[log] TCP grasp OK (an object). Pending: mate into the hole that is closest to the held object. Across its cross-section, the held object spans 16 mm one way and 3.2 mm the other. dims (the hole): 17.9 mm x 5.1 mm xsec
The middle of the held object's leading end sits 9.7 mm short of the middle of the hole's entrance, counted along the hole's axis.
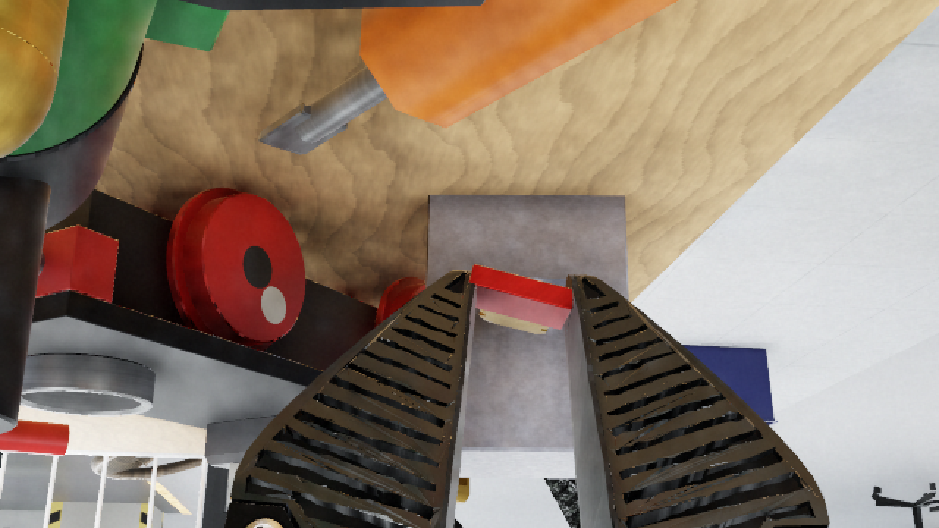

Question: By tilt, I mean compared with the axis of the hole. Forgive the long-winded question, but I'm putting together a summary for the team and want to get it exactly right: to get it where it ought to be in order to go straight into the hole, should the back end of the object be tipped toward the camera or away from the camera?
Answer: Away

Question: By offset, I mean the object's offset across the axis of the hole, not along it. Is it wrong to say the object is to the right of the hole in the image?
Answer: Yes

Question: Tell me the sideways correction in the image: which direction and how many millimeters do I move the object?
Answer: Right, 1 mm

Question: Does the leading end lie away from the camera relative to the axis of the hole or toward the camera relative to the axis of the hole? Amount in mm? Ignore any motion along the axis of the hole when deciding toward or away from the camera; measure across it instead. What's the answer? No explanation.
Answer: Toward, 9 mm

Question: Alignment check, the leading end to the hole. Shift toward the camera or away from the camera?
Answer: Away

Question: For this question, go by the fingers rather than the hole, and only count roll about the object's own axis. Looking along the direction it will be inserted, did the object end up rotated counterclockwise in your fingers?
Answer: No

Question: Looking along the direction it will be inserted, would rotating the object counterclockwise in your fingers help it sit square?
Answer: Yes

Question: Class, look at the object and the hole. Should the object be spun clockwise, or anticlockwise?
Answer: anticlockwise

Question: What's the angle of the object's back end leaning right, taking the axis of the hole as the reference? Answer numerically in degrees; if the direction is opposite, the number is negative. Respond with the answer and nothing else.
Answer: 2
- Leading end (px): [513, 321]
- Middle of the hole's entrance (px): [521, 291]
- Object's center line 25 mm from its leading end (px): [521, 290]
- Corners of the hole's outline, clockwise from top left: [473, 277], [569, 278], [570, 304], [473, 303]
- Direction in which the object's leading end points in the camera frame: [-0.01, 0.24, 0.97]
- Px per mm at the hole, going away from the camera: 5.1
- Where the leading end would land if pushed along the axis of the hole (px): [512, 336]
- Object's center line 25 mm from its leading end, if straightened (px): [516, 276]
